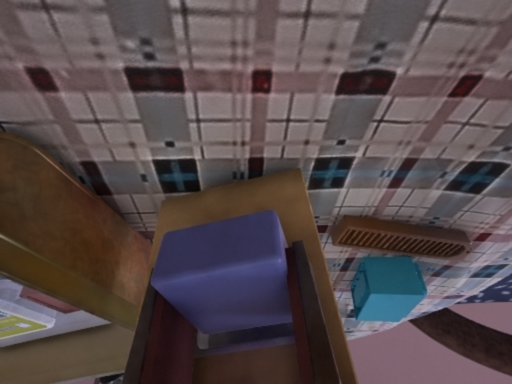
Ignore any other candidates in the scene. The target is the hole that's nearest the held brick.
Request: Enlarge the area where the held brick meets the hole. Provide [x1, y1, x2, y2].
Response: [140, 164, 360, 384]
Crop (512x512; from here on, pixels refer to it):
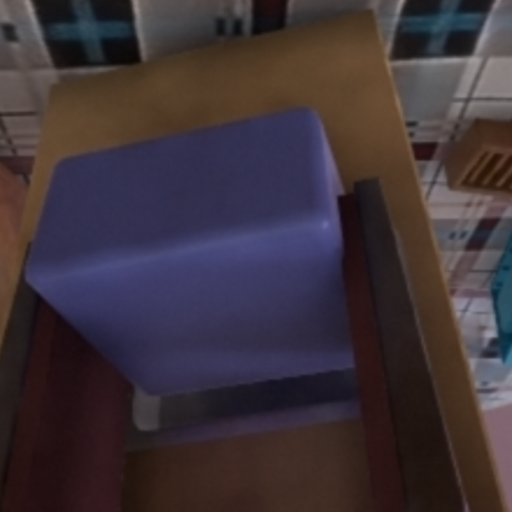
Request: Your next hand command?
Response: Tilt the held brick's rear end 6° down in the image, pivoting on its leading end. Then push it straight in.
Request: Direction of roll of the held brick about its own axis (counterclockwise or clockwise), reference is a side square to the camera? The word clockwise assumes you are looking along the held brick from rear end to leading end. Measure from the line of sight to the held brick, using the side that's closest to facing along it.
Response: Clockwise
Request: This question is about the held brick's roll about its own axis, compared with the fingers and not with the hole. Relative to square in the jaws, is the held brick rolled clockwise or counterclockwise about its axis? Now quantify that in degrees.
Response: 0°
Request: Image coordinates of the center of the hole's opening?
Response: (259, 331)
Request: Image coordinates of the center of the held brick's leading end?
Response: (258, 324)
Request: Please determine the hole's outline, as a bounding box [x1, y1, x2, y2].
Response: [131, 239, 405, 432]
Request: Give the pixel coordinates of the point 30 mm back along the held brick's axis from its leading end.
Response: (198, 227)
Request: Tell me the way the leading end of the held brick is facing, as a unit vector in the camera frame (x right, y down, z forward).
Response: [0.26, 0.71, 0.65]
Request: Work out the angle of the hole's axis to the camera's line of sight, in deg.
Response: 24°
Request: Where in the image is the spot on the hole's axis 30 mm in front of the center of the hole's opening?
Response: (200, 257)
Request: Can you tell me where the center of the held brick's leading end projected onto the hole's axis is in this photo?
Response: (255, 327)
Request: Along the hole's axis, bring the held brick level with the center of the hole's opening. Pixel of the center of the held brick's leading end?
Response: (262, 329)
